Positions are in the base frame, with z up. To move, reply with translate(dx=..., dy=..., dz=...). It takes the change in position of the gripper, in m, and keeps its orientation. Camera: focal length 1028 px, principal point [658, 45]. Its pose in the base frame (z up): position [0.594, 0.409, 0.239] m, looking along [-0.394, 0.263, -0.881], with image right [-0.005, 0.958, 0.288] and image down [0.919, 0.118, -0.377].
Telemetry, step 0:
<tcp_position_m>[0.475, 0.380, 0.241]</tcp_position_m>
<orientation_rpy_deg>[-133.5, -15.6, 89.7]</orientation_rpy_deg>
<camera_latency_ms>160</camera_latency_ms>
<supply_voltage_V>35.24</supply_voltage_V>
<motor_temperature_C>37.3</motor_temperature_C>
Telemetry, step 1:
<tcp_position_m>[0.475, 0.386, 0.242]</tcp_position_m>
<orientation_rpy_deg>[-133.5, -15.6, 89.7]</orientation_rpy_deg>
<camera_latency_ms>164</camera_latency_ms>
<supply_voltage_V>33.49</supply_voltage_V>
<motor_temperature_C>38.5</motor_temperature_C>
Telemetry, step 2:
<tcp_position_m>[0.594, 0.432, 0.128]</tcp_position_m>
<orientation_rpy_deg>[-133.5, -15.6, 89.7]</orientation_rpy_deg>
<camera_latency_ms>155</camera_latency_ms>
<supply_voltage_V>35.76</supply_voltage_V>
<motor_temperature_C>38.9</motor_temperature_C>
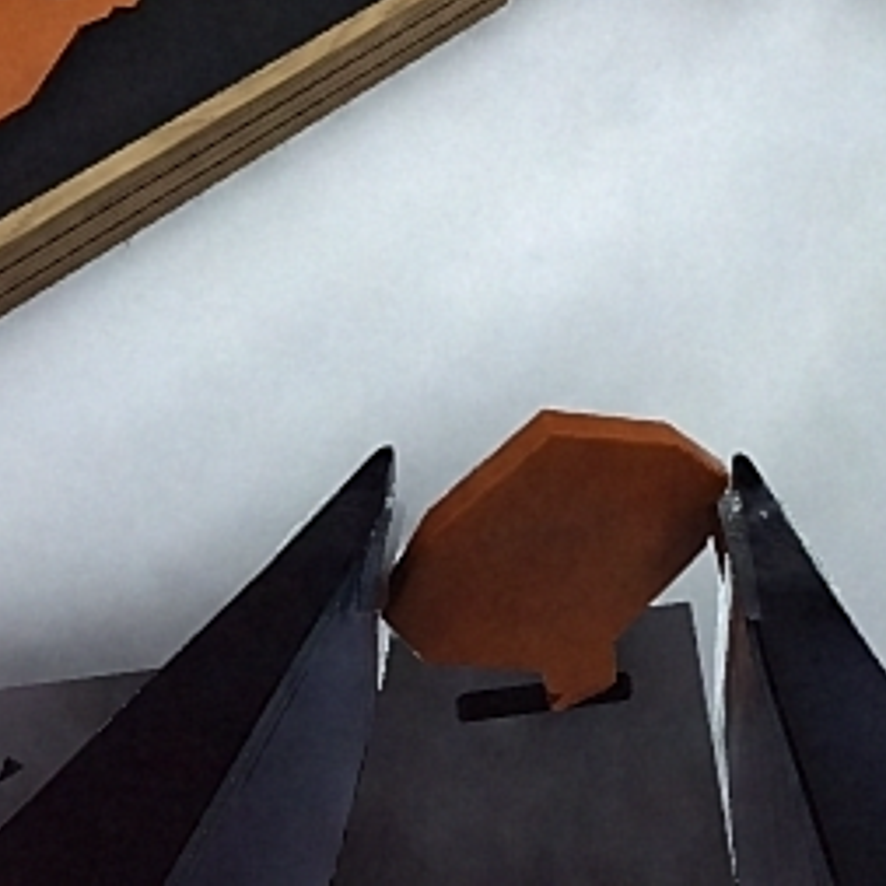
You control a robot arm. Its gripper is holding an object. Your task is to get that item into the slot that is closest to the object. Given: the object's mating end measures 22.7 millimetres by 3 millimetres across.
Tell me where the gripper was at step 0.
[0.475, 0.380, 0.241]
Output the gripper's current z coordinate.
0.128 m
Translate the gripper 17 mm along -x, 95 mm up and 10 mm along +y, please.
translate(dx=-0.017, dy=0.010, dz=0.095)
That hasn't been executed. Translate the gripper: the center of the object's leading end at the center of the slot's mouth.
translate(dx=0.004, dy=0.000, dz=-0.022)
